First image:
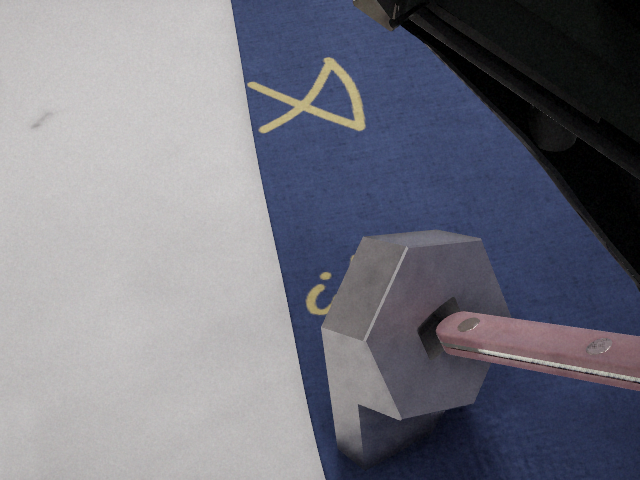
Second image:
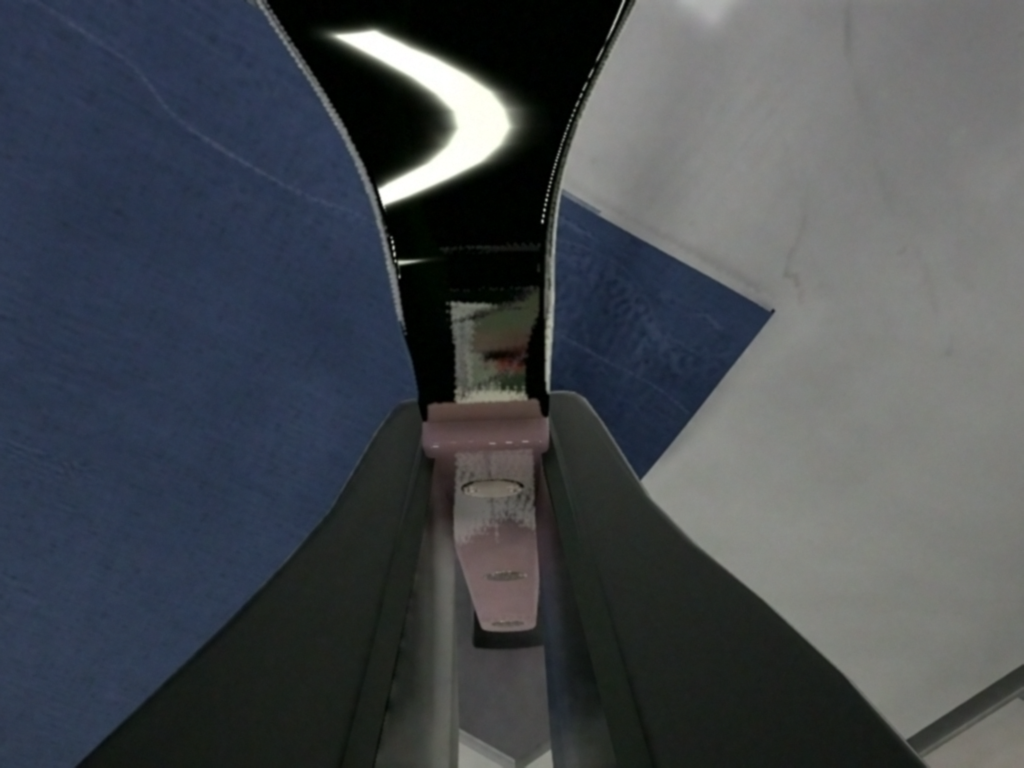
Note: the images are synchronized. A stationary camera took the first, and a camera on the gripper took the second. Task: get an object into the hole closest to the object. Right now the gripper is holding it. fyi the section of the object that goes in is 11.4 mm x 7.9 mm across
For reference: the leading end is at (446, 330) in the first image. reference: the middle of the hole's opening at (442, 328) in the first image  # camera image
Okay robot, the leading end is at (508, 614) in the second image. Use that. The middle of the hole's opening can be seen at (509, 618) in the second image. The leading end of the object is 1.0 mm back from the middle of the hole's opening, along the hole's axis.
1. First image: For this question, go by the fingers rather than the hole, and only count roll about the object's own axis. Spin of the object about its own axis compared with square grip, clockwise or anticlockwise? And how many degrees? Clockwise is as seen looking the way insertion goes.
clockwise, 2°
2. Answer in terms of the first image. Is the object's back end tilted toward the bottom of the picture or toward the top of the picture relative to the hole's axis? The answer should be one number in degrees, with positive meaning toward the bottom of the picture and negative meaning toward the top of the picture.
-5
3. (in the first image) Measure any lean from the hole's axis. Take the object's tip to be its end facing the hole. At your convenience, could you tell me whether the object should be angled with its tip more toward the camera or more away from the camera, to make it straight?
Toward
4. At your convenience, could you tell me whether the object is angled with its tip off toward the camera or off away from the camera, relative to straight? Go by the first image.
Away
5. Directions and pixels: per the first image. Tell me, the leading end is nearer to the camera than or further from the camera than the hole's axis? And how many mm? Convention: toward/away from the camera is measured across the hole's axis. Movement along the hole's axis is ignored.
further, 1 mm
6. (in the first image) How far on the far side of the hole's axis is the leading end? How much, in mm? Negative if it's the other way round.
1
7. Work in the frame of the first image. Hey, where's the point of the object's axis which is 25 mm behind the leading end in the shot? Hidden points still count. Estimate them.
(508, 341)
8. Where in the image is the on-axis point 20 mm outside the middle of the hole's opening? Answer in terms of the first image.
(493, 343)
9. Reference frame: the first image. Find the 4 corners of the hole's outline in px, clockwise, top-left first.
(415, 327), (453, 294), (468, 329), (431, 363)
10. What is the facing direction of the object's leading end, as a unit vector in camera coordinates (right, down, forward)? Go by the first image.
[-0.57, -0.05, 0.82]
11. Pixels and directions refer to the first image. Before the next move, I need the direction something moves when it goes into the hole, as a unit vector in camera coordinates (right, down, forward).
[-0.60, -0.14, 0.78]
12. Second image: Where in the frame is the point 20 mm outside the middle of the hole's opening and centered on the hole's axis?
(508, 591)
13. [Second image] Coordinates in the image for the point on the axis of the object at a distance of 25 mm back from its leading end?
(505, 591)
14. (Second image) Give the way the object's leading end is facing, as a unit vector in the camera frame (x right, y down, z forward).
[0.02, 0.40, 0.92]
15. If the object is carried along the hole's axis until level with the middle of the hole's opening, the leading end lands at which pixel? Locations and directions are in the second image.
(508, 615)
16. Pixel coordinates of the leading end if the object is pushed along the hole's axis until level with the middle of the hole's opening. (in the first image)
(443, 330)
